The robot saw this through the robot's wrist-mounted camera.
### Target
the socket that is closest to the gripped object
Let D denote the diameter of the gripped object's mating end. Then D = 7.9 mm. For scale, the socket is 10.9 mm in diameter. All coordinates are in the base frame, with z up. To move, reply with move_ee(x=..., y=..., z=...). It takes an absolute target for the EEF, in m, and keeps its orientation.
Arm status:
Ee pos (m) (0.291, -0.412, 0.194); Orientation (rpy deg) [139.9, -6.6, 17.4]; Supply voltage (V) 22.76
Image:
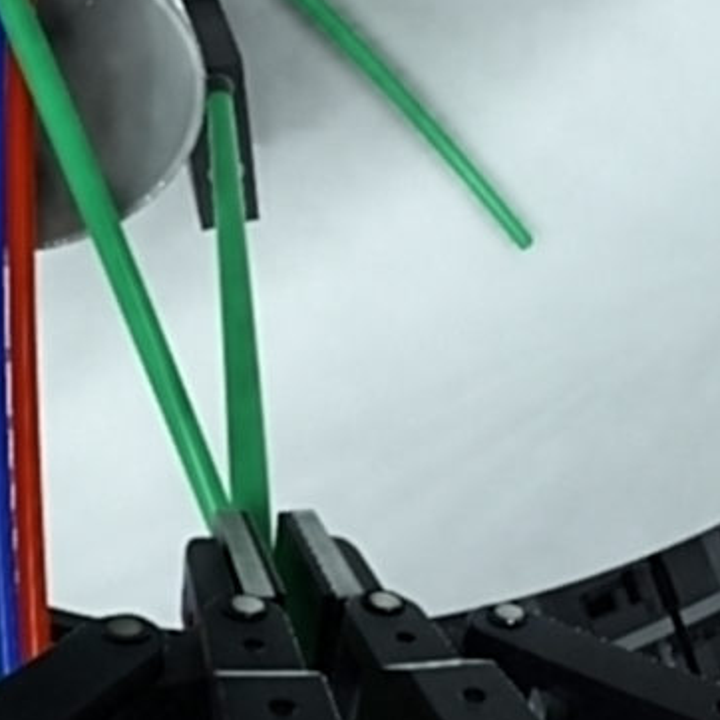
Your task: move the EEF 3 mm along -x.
move_ee(x=0.288, y=-0.412, z=0.194)

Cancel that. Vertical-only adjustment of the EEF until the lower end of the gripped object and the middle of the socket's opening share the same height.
move_ee(x=0.291, y=-0.412, z=0.188)
